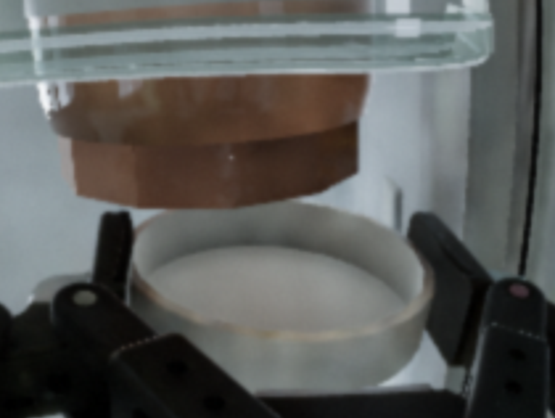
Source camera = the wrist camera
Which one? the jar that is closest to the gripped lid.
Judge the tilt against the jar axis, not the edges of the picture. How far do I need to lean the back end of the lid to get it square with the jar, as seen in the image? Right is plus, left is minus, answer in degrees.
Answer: 5°

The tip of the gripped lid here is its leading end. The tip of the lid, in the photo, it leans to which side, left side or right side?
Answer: right

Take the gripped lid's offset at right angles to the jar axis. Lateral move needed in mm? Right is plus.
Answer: -15.1 mm

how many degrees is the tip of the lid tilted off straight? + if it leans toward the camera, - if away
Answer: +4°

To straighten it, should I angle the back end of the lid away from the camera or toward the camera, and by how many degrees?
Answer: Toward the camera, 4 degrees
